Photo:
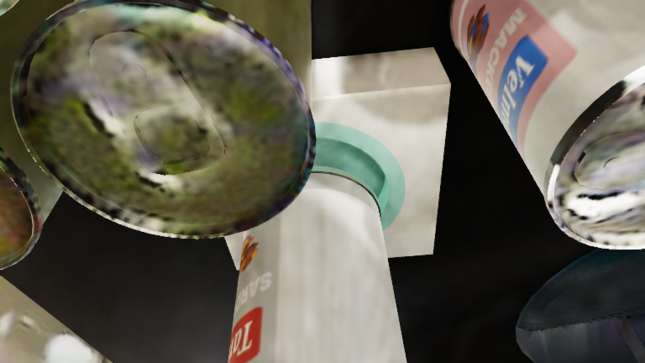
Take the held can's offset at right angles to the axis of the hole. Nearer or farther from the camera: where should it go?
nearer
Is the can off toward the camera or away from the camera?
away from the camera
